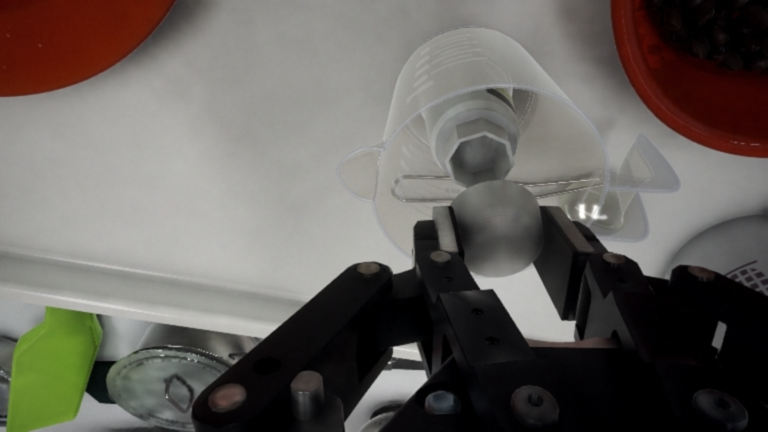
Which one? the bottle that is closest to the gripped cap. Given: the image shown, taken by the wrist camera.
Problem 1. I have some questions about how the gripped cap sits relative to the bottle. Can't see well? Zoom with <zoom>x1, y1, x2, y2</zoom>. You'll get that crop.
<zoom>400, 90, 590, 280</zoom>
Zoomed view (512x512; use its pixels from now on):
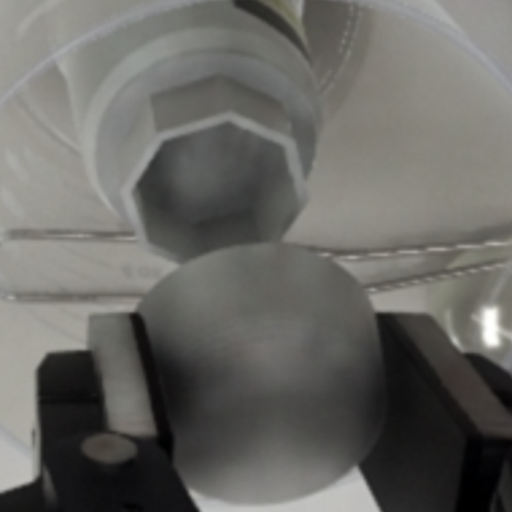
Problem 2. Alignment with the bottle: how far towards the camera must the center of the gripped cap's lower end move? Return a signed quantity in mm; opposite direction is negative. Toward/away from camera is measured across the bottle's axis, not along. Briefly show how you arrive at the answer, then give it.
Leading end at [248, 349], bottle at [214, 195]
Gap along the axis ≈ 26.3 mm
Pushed straight on, it lands at [222, 235]
Its miss has a component of 40.3 px away from the camera
Scale that way ≈ 5.89 px/mm
Offset = 40.3 / 5.89 = 6.8 mm
So: 6.8
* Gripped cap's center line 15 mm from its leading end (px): [267, 427]
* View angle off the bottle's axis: 33 degrees
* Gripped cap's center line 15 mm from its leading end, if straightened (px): [266, 427]
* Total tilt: 1 degree
